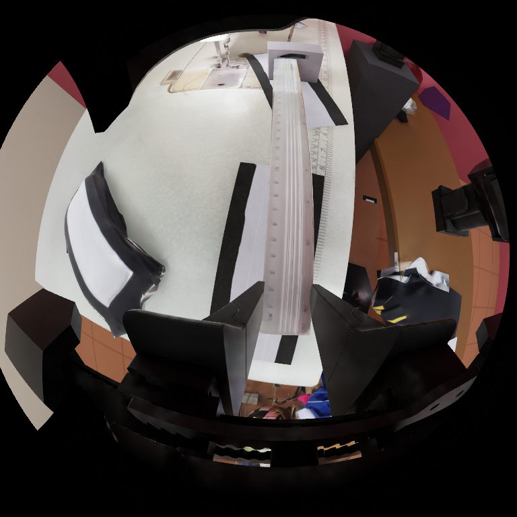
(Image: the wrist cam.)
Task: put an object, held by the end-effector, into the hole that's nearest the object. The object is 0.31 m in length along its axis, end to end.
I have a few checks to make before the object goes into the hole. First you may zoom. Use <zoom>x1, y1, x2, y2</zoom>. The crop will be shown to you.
<zoom>220, 30, 320, 130</zoom>
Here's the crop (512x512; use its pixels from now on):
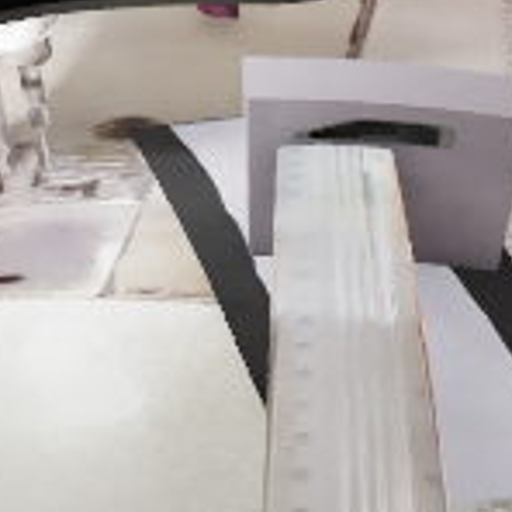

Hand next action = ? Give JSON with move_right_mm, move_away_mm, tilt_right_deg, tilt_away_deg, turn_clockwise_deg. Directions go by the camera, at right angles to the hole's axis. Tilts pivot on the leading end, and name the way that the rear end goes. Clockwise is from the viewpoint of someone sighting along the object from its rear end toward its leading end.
{"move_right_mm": 11.2, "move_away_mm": -3.1, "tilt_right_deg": 1, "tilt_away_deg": 7, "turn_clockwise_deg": 0}
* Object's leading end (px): (334, 147)
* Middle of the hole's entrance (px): (375, 131)
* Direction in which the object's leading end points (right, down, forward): [0.06, -0.99, 0.15]
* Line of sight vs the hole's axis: 28 degrees
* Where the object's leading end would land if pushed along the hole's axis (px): (334, 144)
